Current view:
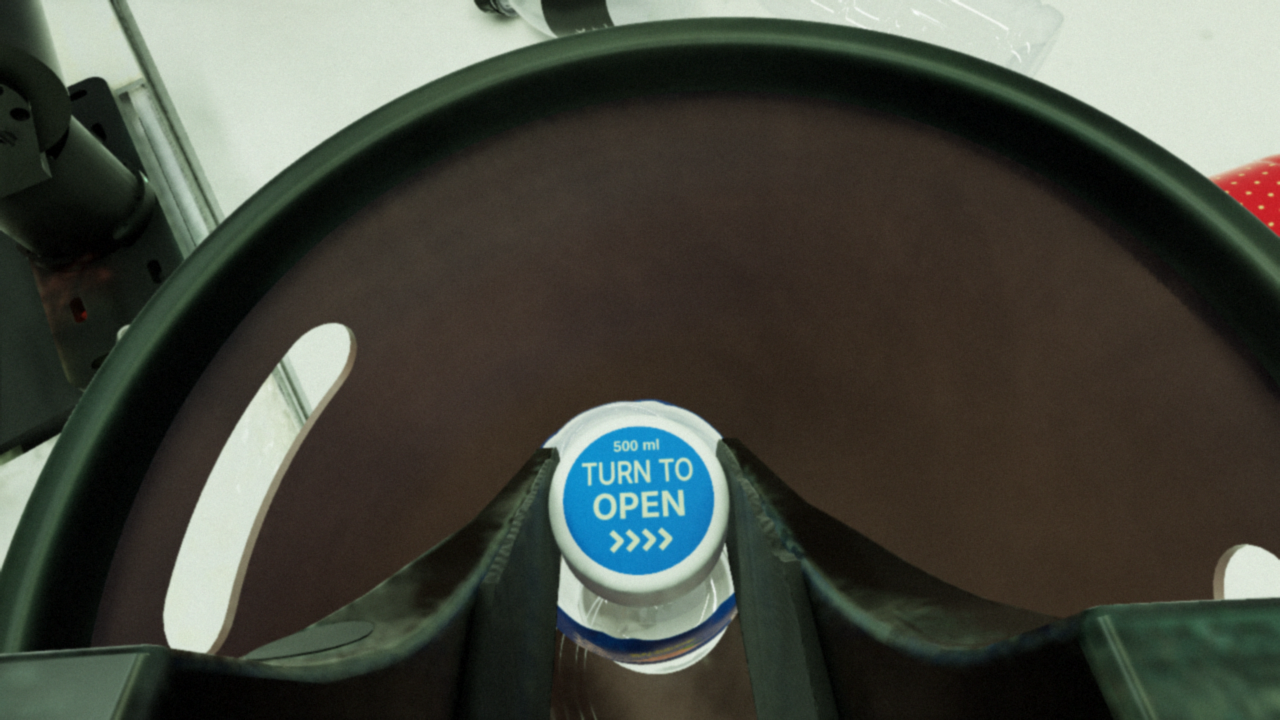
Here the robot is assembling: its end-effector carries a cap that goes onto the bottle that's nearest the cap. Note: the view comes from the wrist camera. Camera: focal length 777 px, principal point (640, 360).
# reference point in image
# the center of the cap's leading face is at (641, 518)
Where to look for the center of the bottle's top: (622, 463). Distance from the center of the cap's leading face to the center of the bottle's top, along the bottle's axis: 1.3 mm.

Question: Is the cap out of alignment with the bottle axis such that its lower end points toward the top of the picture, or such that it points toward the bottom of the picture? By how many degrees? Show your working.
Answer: Lower end at (641, 518)
10 mm back along its center line: (639, 505)
If it were straight, that would be at (638, 505)
The difference has a component of 0.5 px toward the top of the picture
At about 5.83 px/mm, that's 0.5 / 5.83 = 0.1 mm
Its back end leans asin(0.1 / 10) = 1° that way, so its lower end points toward the bottom of the picture
=> 1° down

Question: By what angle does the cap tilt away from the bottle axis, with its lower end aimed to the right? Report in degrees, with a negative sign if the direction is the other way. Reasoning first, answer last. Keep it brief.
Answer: Lower end at (641, 518)
10 mm back along its center line: (639, 505)
If it were straight, that would be at (638, 505)
The difference has a component of 1.2 px to the right
At about 5.89 px/mm, that's 1.2 / 5.89 = 0.2 mm
Its back end leans asin(0.2 / 10) = 1° that way, so its lower end points to the left
=> -1

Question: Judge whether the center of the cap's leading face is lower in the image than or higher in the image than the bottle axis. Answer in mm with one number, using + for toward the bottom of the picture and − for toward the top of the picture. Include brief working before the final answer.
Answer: Lower end at (641, 518), bottle at (622, 463)
Gap along the axis ≈ 1.3 mm
Pushed straight on, it lands at (641, 520)
Its miss has a component of 57.2 px toward the bottom of the picture
Scale that way ≈ 5.28 px/mm
Offset = 57.2 / 5.28 = 10.8 mm
=> 10.8
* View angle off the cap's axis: 13°
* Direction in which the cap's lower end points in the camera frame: [0.04, 0.42, 0.91]
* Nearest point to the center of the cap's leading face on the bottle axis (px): (622, 461)
